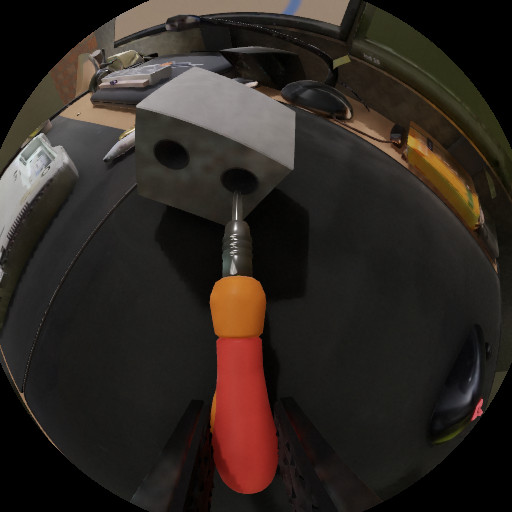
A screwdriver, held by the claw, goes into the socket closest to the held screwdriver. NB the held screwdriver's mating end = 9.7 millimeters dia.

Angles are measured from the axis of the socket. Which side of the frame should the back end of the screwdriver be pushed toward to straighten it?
Left
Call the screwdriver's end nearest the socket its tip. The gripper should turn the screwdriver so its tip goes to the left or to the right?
So the tip goes to the right.
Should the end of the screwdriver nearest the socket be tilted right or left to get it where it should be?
right
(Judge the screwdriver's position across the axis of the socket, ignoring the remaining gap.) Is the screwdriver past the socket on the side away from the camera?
Yes
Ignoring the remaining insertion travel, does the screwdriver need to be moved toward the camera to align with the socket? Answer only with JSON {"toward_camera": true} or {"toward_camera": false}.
{"toward_camera": true}
